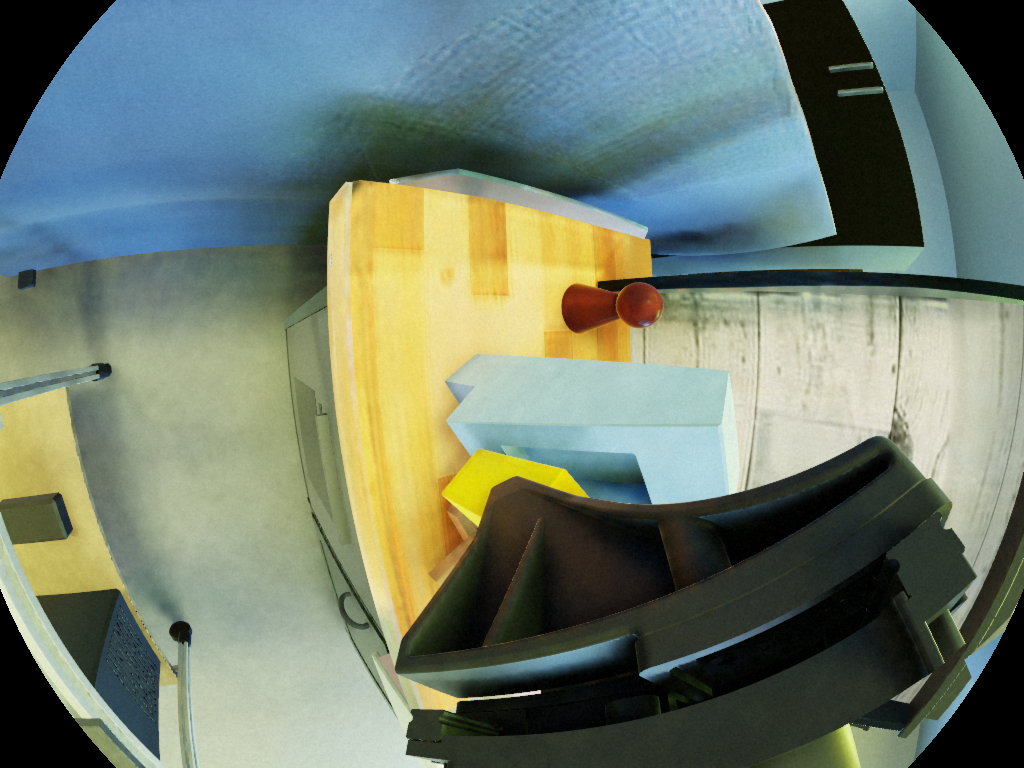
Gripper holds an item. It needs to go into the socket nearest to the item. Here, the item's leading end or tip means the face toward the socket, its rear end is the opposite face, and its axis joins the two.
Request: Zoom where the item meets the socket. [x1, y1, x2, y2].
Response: [290, 190, 670, 570]
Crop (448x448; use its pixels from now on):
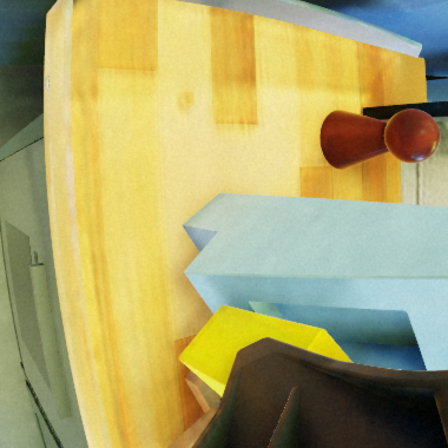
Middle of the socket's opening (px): (334, 336)
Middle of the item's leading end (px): (289, 339)
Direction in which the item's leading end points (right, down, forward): [0.59, -0.69, 0.41]
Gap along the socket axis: 7.4 mm
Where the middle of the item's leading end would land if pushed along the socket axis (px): (298, 323)

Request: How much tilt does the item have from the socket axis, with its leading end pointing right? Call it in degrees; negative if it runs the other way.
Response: 6

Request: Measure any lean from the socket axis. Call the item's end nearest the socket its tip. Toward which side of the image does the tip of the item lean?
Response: Right

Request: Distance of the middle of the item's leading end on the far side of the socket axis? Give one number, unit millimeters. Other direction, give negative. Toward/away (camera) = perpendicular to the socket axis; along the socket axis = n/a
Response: 4.2

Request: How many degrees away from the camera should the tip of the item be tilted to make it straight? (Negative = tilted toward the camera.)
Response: 12°

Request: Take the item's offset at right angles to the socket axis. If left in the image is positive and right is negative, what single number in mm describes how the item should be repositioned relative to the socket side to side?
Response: -13.3 mm

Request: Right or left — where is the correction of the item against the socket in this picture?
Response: Right

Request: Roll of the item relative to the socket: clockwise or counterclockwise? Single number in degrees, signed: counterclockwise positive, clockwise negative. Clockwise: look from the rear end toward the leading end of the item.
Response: 9

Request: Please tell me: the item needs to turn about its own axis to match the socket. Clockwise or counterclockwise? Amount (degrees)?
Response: Clockwise, 9°
